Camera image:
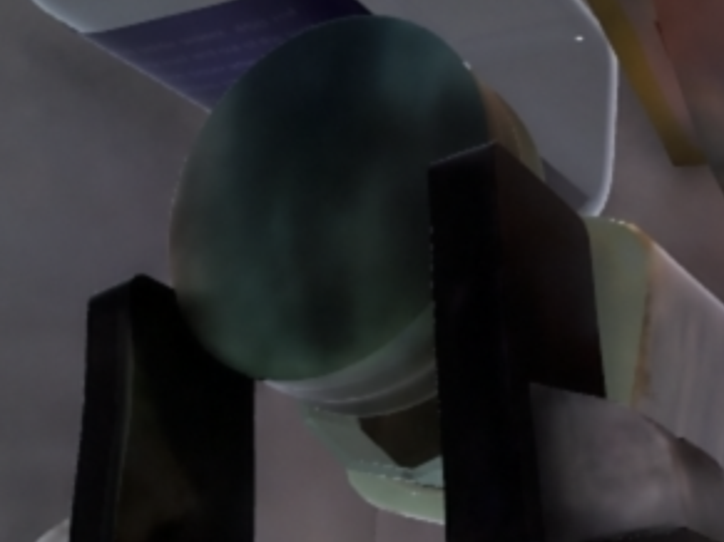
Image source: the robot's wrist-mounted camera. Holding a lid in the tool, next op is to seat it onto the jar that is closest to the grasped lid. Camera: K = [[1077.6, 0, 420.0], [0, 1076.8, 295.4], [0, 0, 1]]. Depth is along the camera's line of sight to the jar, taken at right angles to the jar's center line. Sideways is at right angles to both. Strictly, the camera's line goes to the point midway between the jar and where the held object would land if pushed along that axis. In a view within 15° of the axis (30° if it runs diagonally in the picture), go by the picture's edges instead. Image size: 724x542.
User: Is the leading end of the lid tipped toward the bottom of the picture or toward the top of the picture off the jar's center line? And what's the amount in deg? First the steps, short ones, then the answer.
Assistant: Leading end at [382, 238]
10 mm back along its center line: [338, 208]
If it were straight, that would be at [336, 213]
The difference has a component of 5.1 px toward the top of the picture
At about 8.6 px/mm, that's 5.1 / 8.6 = 0.6 mm
Its rear end leans asin(0.6 / 10) = 3° that way, so its leading end points toward the bottom of the picture
=> 3 degrees down
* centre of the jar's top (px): [405, 329]
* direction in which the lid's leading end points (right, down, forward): [0.49, 0.30, 0.82]
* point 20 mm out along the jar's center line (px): [314, 291]
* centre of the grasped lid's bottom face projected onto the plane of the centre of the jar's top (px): [425, 260]
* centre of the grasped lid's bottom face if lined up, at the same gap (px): [361, 311]
